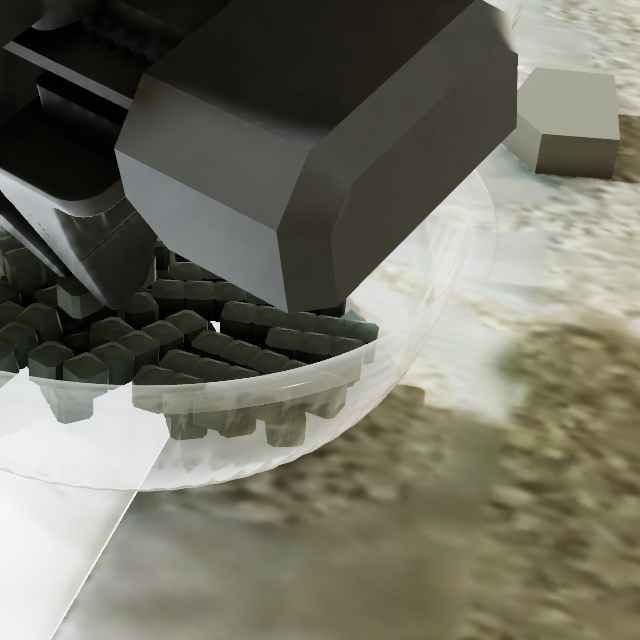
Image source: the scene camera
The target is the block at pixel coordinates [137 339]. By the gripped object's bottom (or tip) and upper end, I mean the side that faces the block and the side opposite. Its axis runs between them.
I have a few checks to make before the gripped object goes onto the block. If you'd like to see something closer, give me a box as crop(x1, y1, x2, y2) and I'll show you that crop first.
crop(0, 110, 330, 440)
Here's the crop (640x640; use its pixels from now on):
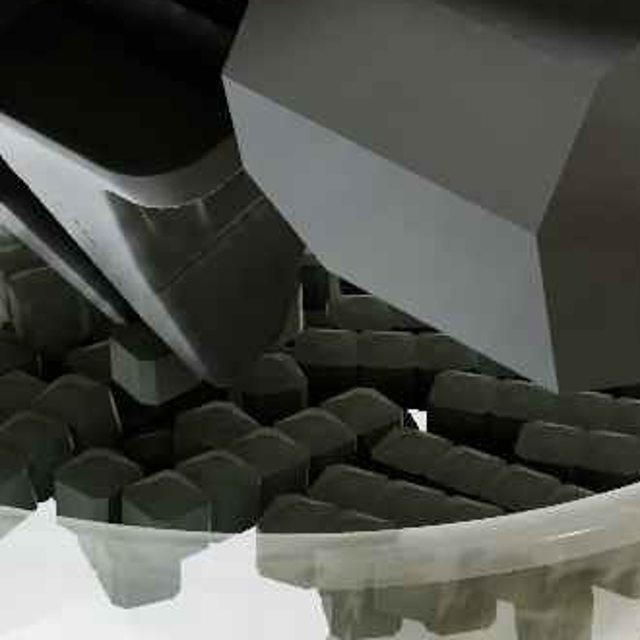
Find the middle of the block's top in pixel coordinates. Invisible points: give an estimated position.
(266, 445)
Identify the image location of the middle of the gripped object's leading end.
(209, 352)
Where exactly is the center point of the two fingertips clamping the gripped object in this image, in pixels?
(201, 344)
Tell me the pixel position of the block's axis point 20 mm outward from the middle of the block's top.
(269, 303)
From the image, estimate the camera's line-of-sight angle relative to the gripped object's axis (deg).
52
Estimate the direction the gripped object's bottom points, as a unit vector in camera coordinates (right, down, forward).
[-0.04, 0.77, 0.64]
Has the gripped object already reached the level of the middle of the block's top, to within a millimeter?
no
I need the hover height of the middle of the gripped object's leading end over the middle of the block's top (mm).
10.9
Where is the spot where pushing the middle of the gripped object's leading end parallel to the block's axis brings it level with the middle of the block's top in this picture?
(208, 428)
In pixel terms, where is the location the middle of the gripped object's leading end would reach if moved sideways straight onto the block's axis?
(268, 369)
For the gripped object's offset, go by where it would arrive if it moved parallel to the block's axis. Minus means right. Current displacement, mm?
6.9 mm
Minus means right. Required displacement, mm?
-6.9 mm
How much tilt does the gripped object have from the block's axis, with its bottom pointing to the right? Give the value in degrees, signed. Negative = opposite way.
3
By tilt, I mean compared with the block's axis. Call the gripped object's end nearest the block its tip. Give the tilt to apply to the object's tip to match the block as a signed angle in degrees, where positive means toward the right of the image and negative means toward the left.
-3°
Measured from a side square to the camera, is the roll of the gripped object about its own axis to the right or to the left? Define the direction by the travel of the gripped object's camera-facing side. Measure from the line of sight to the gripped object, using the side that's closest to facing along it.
right
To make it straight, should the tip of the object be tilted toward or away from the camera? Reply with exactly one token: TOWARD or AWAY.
TOWARD
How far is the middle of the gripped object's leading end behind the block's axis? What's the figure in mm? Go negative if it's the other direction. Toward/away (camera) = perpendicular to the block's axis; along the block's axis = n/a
3.5
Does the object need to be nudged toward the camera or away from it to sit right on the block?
Toward it
